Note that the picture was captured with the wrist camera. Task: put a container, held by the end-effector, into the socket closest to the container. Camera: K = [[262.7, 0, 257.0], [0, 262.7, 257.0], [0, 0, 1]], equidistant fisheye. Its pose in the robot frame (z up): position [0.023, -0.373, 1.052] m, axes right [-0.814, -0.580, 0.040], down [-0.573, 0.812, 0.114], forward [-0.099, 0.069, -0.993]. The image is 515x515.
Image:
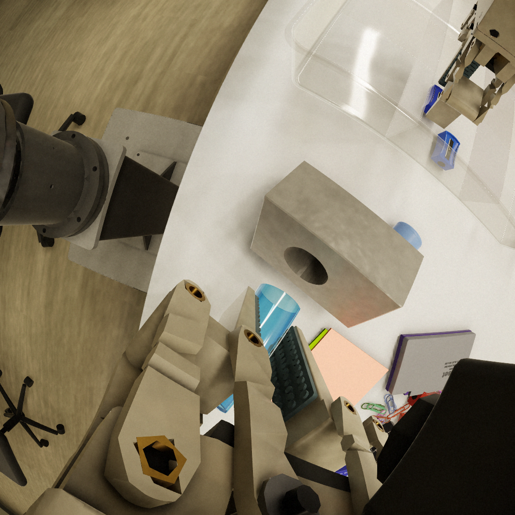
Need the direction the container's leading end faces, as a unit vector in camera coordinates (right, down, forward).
[0.56, -0.72, 0.41]
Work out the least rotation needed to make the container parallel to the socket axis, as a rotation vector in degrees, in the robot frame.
[-1, 2, -4]
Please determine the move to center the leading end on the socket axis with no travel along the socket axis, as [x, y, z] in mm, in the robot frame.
[1.0, -1.9, 3.4]
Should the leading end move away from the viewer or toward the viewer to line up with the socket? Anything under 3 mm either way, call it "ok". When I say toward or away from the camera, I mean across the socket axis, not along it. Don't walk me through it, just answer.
Toward
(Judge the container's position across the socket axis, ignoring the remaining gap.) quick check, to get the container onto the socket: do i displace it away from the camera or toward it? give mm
toward the camera, 4 mm
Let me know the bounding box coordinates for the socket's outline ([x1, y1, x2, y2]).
[283, 246, 327, 284]
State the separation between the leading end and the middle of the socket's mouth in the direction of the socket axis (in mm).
23
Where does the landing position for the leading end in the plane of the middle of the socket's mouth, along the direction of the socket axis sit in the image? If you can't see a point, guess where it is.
[303, 269]
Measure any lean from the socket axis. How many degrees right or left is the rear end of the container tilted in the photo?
5° right.
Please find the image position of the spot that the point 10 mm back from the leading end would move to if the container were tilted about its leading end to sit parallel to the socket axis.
[267, 313]
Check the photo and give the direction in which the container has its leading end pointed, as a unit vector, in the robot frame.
[-0.08, -0.88, -0.47]
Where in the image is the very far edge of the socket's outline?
[297, 275]
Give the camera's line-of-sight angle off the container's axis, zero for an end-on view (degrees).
70
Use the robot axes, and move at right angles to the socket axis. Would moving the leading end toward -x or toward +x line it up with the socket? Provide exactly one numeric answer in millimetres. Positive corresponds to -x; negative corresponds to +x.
-1
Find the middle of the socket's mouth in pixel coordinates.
[305, 266]
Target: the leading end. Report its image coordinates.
[279, 299]
